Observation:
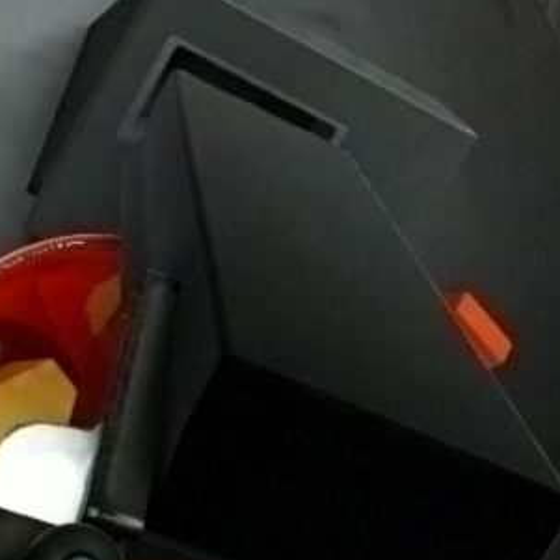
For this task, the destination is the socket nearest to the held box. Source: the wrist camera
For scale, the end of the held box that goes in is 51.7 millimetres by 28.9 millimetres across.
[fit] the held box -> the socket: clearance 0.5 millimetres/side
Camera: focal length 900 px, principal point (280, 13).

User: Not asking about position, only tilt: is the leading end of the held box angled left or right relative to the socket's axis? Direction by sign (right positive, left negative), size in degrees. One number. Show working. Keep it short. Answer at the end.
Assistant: Leading end at (237, 157)
50 mm back along its center line: (263, 244)
If it were straight, that would be at (254, 236)
The difference has a component of 7.7 px right
At about 4.91 px/mm, that's 7.7 / 4.91 = 1.6 mm
Its tail end leans asin(1.6 / 50) = 2° that way, so its leading end points left
Answer: -2

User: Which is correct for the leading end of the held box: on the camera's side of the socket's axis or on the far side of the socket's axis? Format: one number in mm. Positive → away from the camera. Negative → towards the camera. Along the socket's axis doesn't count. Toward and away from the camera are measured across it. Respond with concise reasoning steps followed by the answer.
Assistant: Leading end at (237, 157), socket at (233, 131)
Gap along the axis ≈ 24.7 mm
Pushed straight in, it lands at (231, 129)
Its miss has a component of 2.9 px towards the camera
Scale that way ≈ 3.37 px/mm
Offset = 2.9 / 3.37 = 0.9 mm
Answer: -0.9

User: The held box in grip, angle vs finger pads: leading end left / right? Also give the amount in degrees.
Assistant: 0 degrees

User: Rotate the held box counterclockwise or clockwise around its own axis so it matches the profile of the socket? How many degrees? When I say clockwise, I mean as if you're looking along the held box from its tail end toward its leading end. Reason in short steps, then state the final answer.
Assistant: Across its leading end, its midline runs from (147, 115) to (322, 196)
Matched to the socket, that would run from (148, 113) to (321, 198)
So it's rolled about 1° counterclockwise
Answer: Clockwise, 1 degree

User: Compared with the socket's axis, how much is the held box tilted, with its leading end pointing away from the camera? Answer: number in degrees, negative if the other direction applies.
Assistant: -3

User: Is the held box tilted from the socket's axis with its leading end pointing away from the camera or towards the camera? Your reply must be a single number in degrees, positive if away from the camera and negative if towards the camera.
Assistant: -3
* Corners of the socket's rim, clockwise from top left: (177, 43), (338, 128), (287, 215), (126, 135)
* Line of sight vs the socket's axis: 17 degrees
